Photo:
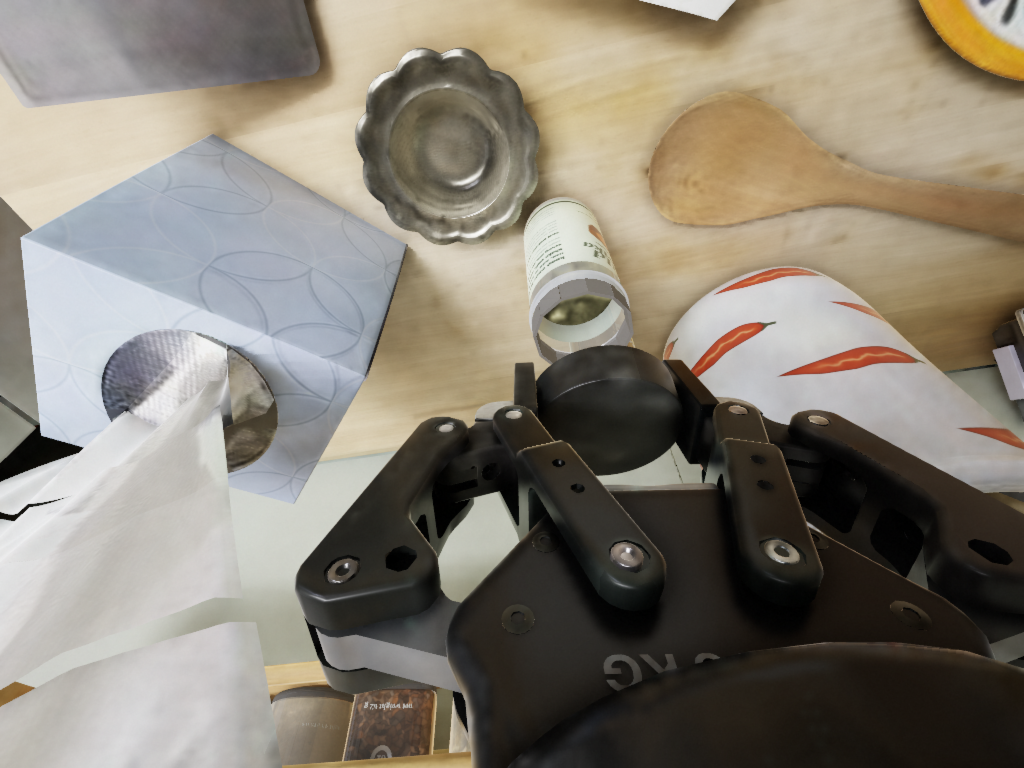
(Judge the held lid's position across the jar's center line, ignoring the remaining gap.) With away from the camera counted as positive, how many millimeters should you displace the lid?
7.6 mm
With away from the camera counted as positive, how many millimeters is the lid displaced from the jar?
-7.6 mm
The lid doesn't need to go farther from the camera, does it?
Yes, it does.
